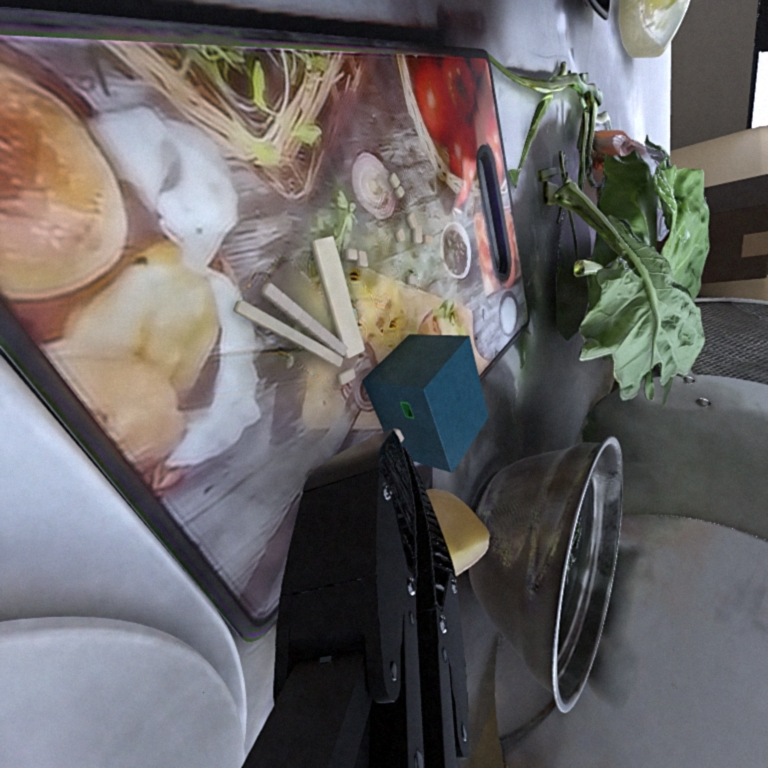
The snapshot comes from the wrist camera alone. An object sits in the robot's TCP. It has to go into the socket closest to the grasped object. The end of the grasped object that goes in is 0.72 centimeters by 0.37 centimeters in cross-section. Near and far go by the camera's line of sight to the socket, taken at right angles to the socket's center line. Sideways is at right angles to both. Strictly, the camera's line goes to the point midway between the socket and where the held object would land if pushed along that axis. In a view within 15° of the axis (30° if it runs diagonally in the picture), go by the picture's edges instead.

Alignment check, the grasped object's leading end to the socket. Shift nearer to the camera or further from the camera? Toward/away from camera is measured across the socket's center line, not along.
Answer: nearer
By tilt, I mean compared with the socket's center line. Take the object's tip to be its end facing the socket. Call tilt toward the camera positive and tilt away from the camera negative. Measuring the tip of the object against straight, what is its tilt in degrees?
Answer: +8.3°
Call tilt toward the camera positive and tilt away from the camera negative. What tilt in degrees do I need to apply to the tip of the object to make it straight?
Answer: -8.3°
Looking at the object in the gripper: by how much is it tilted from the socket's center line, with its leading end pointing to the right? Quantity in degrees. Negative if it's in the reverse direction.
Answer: 0.2
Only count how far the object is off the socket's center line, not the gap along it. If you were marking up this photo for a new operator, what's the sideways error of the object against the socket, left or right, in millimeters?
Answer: Right, 3.9 mm
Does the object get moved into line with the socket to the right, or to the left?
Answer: left
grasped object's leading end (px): (399, 432)
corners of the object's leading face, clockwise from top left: (393, 426), (399, 428), (404, 438), (399, 436)
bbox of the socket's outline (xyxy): [400, 402, 413, 417]
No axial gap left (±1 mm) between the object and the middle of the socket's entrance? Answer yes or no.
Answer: no
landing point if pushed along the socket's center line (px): (412, 417)
